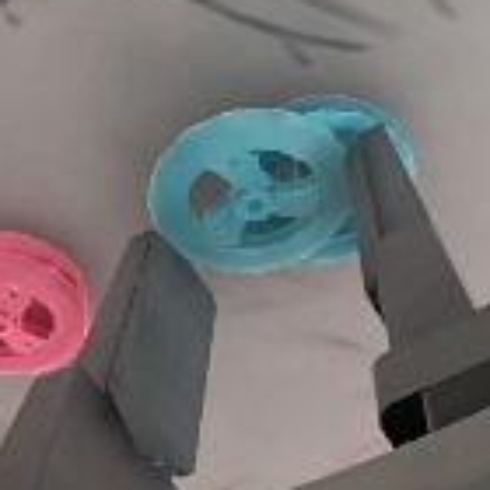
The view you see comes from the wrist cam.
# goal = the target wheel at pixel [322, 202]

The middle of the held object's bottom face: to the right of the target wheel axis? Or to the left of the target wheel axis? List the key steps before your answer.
Leading end at (251, 184), target wheel at (322, 202)
Gap along the axis ≈ 0.7 mm
Pushed straight on, it lands at (250, 181)
Its miss has a component of 64.8 px to the left
Scale that way ≈ 6.6 px/mm
Offset = 64.8 / 6.6 = 9.8 mm
Answer: Left
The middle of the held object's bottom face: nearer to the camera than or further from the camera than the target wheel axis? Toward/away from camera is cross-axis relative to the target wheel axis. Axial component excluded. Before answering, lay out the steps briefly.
Leading end at (251, 184), target wheel at (322, 202)
Gap along the axis ≈ 0.7 mm
Pushed straight on, it lands at (250, 181)
Its miss has a component of 36.4 px nearer to the camera
Scale that way ≈ 4.76 px/mm
Offset = 36.4 / 4.76 = 7.6 mm
Answer: Nearer
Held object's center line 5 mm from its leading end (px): (255, 206)
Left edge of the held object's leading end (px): (152, 204)
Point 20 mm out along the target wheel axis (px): (349, 294)
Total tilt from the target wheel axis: 1°
